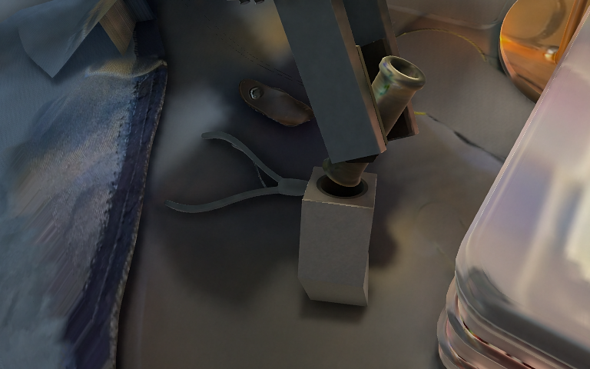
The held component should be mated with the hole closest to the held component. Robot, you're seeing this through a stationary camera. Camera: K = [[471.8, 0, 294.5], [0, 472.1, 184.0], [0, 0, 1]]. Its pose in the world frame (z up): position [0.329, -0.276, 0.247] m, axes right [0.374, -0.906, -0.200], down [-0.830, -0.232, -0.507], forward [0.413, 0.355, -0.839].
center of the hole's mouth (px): (342, 185)
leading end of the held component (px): (341, 171)
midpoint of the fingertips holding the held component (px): (375, 145)
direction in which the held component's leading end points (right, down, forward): [-0.37, 0.73, 0.58]
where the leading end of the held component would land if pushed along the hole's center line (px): (340, 187)
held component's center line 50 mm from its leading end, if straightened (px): (352, 59)
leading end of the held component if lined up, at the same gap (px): (343, 169)

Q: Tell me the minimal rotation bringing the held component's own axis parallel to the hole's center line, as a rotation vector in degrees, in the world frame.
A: [-18, 1, 12]

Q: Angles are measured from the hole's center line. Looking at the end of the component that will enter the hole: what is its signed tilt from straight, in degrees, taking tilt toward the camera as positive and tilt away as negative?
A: -8°

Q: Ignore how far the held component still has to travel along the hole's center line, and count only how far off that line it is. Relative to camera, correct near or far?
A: Far

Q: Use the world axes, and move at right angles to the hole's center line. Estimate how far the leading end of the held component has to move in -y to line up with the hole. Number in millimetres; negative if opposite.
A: 0.0

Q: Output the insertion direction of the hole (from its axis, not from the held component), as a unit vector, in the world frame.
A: [-0.55, 0.00, -0.83]

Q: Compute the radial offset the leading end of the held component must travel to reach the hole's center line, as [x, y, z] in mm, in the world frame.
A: [2.4, 0.0, -1.6]
